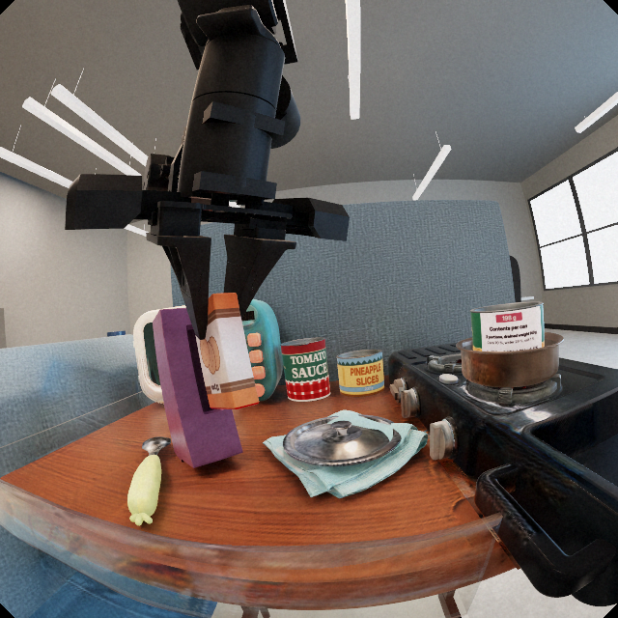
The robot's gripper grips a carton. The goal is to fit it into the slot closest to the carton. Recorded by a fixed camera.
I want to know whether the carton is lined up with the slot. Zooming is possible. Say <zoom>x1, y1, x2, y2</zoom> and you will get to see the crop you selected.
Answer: <zoom>110, 270, 280, 440</zoom>
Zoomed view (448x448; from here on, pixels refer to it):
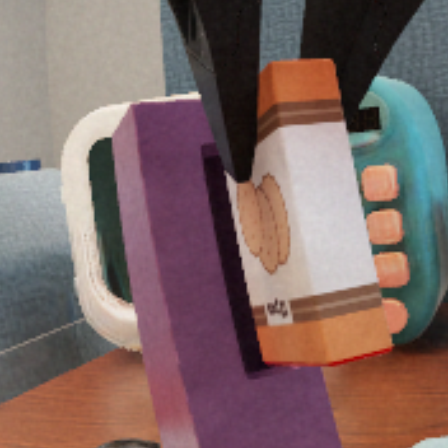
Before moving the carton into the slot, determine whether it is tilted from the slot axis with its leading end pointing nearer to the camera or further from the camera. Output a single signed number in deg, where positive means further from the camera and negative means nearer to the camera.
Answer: 1
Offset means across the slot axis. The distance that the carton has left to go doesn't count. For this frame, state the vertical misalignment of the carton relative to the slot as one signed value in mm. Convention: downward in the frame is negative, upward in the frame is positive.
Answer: +4 mm
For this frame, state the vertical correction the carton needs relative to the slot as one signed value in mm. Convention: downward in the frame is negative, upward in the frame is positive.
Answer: -4 mm
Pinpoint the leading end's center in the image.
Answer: (264, 235)
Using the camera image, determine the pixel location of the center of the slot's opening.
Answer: (249, 257)
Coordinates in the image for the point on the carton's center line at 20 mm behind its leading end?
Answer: (288, 225)
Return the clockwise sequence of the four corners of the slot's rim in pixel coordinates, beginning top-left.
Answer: (199, 144), (255, 138), (302, 367), (247, 381)
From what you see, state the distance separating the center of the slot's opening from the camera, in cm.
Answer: 24.3 cm
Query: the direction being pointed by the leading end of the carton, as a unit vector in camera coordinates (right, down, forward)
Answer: [-0.59, 0.29, 0.75]
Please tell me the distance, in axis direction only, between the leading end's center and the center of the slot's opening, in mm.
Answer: 19 mm
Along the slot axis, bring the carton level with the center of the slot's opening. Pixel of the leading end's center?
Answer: (245, 243)
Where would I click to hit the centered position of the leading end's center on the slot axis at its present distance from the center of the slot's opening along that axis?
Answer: (269, 250)
